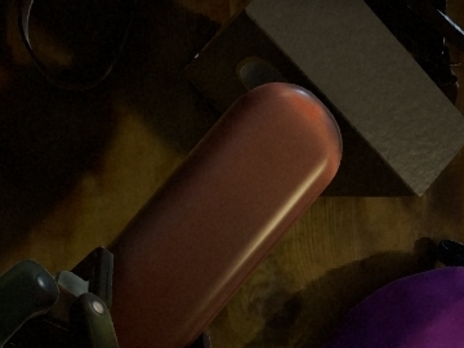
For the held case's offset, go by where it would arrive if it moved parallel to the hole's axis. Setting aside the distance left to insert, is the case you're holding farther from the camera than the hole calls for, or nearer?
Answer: Nearer

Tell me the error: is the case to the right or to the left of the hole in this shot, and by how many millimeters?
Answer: To the right, 8.5 millimeters

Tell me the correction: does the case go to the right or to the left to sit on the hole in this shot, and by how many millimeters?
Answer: To the left, 8.5 millimeters
